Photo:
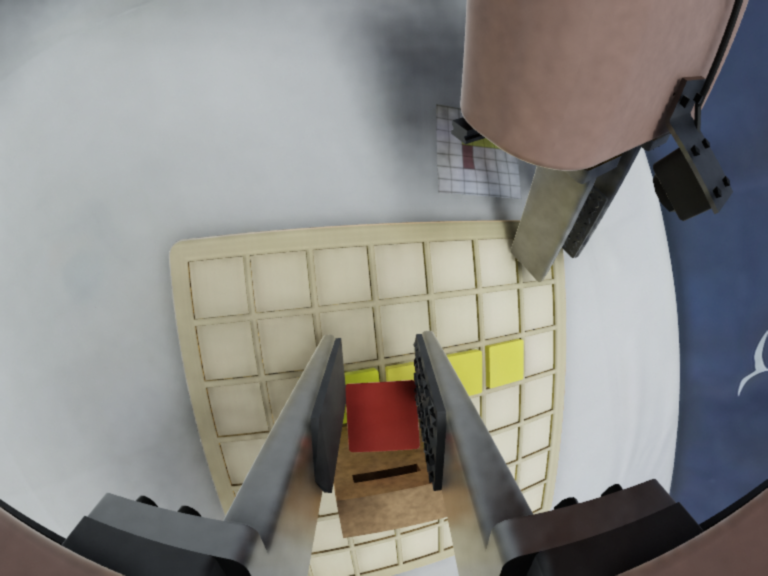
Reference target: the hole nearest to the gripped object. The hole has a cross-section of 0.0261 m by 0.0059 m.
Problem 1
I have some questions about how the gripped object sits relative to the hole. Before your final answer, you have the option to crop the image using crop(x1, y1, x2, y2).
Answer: crop(320, 360, 480, 520)
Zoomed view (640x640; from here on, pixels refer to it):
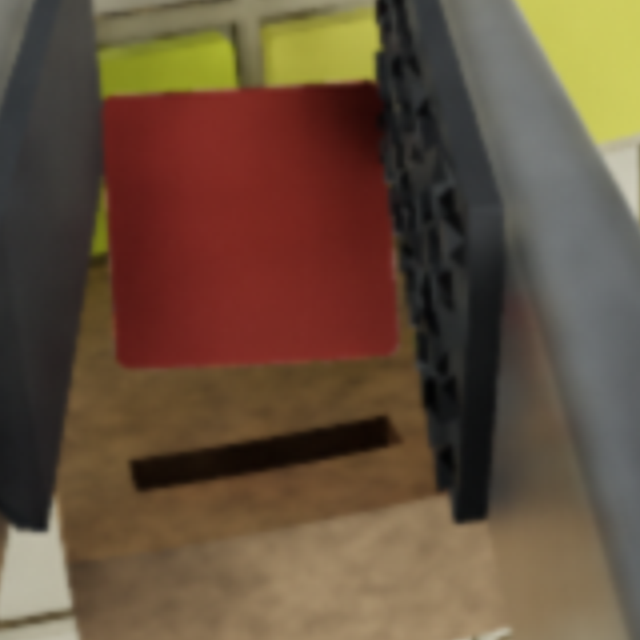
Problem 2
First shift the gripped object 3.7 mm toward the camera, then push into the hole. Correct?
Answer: Not yet. That move goes the wrong way. Tilt the gripped object's tail end 18° toward the camera, pivoting on its leading end. Turn it 13° counterclockwise, as seen from its tail end. Shift the gripped object 3.7 mm away from the camera. Then push it straight in.
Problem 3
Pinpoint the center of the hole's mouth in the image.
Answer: [265, 454]
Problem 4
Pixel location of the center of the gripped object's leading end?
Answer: [258, 360]
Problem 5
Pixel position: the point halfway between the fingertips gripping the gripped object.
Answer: [238, 28]
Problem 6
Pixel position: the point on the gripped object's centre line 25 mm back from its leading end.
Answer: [241, 92]
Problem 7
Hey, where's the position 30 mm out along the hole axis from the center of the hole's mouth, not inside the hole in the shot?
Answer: [240, 177]
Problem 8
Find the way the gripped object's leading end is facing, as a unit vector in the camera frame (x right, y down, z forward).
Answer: [0.06, 0.96, -0.26]
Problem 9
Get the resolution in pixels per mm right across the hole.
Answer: 10.4
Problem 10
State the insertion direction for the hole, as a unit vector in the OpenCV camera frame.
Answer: [0.08, 1.00, 0.06]
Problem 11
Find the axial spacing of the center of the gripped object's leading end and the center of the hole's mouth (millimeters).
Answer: 13.0 mm
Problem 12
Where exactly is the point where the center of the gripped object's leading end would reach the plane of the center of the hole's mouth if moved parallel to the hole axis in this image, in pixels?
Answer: [269, 474]
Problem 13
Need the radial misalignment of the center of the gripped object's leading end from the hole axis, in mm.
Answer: 3.7 mm
